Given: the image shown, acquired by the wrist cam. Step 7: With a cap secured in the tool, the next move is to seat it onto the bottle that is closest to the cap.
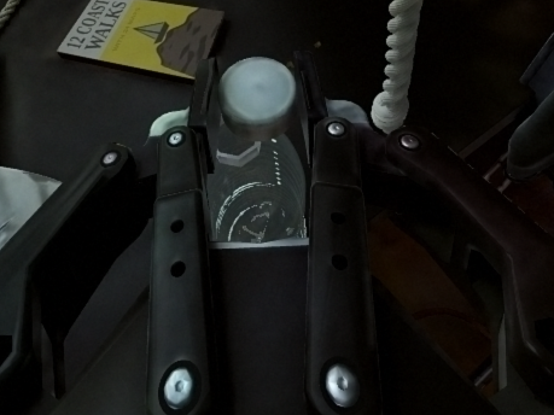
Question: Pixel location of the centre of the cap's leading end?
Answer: x=258, y=105
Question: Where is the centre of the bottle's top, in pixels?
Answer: x=234, y=131
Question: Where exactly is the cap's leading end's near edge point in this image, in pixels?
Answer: x=267, y=141
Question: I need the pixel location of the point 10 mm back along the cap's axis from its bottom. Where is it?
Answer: x=256, y=90
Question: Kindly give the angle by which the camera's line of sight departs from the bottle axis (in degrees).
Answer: 25°
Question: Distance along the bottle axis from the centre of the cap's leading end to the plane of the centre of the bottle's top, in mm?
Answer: 28.2 mm
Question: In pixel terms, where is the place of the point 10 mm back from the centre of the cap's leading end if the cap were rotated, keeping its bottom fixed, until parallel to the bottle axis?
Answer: x=256, y=92
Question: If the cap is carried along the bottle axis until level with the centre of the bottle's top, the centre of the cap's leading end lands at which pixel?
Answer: x=263, y=137
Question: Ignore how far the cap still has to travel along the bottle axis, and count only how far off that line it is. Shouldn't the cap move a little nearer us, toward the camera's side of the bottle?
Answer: No
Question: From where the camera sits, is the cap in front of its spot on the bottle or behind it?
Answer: in front
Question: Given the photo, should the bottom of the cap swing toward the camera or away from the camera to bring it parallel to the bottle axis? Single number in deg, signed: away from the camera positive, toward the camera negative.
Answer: 4
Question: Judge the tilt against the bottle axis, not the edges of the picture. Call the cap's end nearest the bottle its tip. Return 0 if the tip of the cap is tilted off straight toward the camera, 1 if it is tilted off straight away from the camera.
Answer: 0
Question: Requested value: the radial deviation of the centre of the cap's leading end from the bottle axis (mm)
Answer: 13.3 mm
